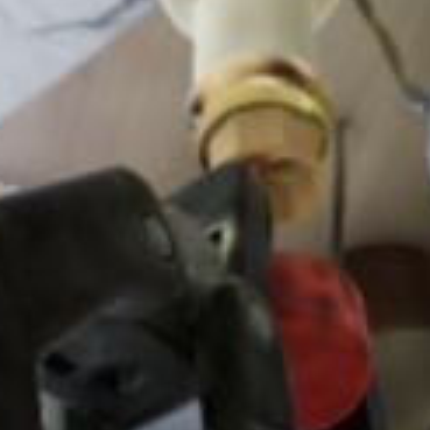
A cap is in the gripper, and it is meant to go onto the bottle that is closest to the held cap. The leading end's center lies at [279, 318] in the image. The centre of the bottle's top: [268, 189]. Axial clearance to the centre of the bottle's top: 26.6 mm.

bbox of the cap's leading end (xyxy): [196, 250, 362, 378]
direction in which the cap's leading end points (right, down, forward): [-0.11, -0.42, 0.90]
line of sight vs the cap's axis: 39.3°
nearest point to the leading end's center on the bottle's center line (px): [280, 308]
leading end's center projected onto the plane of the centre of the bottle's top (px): [268, 199]
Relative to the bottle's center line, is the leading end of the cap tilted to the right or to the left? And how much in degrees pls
right, 0.4°
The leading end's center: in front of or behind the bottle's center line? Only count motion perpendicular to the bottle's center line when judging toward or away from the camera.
behind
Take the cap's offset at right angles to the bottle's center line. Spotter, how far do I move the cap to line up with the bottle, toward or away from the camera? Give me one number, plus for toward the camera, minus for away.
+2 mm
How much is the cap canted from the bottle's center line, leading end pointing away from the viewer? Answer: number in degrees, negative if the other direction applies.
+9.3
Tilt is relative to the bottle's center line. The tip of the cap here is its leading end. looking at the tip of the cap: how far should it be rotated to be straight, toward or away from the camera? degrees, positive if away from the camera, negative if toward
-9.3°
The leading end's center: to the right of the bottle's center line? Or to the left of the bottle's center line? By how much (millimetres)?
0 mm
